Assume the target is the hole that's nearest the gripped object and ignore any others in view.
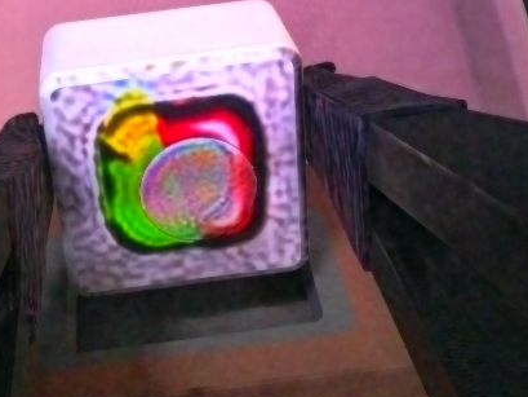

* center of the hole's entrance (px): (189, 281)
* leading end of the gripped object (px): (185, 251)
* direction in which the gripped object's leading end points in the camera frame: [0.09, 0.93, 0.36]
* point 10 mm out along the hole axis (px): (183, 235)
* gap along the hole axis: 3.4 mm
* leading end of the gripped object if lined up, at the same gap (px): (187, 266)
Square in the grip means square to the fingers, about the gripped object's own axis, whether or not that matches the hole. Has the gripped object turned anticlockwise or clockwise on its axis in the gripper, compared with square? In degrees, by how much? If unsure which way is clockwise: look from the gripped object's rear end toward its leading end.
0.1° anticlockwise
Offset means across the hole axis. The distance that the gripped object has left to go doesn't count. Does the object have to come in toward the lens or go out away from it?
in
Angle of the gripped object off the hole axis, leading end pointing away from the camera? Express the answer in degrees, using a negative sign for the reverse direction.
-9.8
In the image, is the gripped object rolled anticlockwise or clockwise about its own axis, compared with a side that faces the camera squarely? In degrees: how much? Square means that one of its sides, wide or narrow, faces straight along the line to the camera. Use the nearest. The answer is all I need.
2.8° anticlockwise
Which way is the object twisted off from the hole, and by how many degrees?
Counterclockwise, 1.5°
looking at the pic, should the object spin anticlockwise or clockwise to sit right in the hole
clockwise
